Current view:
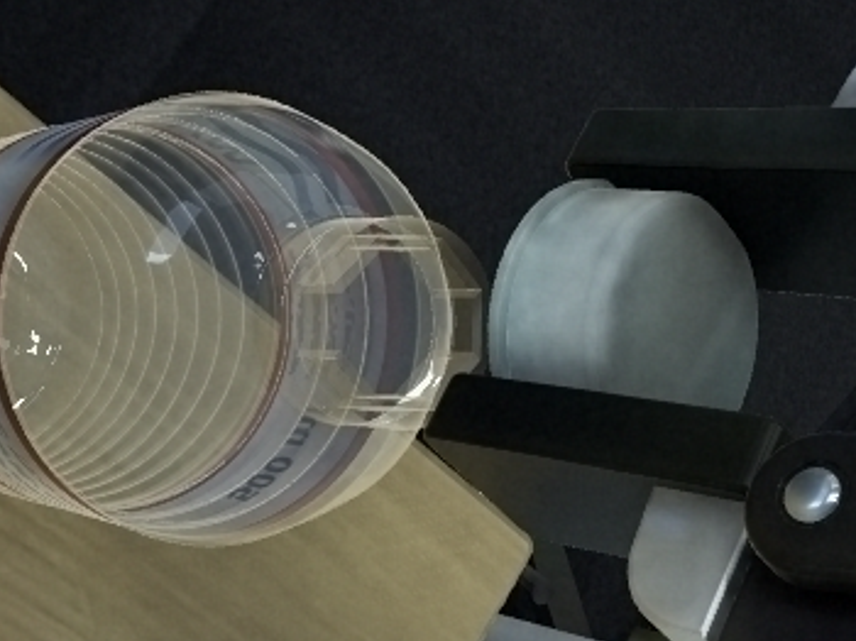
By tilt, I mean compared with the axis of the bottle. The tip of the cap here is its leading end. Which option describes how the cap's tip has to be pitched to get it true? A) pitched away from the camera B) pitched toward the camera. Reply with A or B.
A
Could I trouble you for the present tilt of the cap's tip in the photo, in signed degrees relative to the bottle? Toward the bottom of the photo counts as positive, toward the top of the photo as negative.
-3°
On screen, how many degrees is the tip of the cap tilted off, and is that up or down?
3°, up
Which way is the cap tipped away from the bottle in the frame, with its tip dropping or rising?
rising
